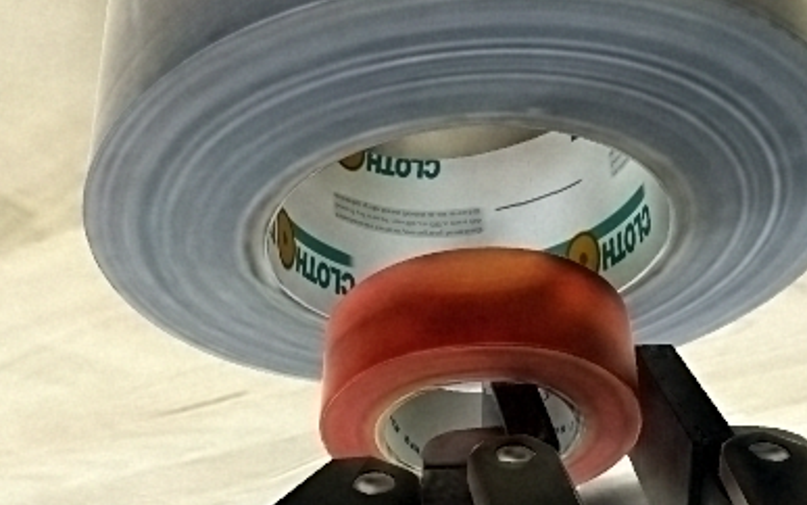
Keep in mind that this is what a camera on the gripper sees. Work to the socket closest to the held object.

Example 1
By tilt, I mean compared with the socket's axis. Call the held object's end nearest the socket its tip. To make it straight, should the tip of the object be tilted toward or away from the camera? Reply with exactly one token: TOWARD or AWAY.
TOWARD
